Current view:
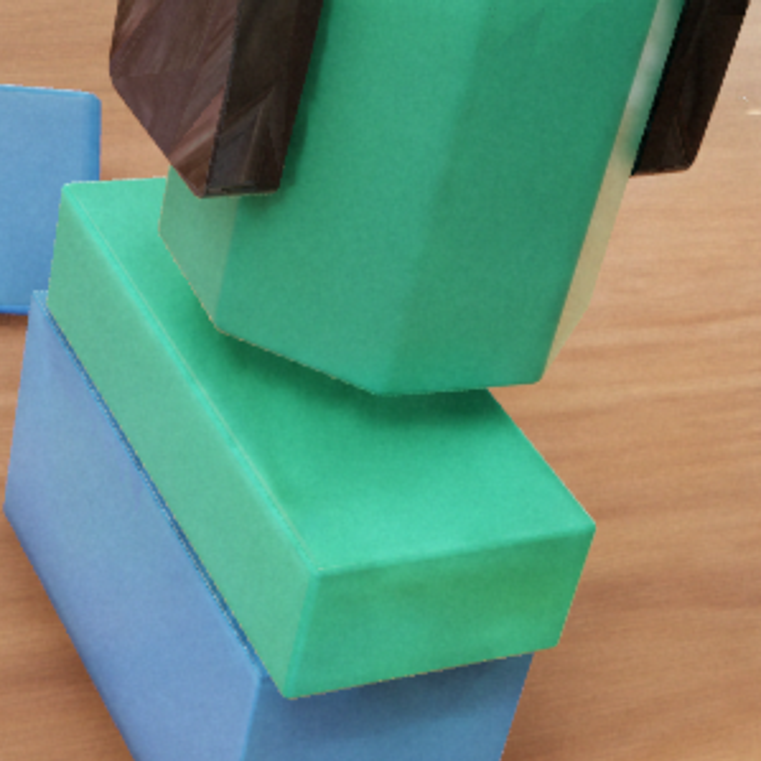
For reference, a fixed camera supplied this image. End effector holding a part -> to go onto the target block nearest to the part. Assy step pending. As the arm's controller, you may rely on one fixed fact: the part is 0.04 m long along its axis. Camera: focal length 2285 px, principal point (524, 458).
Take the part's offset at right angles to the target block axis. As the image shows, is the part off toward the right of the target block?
Yes

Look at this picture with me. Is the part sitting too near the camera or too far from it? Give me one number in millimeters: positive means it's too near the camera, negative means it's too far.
-5.6 mm

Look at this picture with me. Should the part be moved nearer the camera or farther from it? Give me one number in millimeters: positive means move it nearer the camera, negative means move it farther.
+5.6 mm
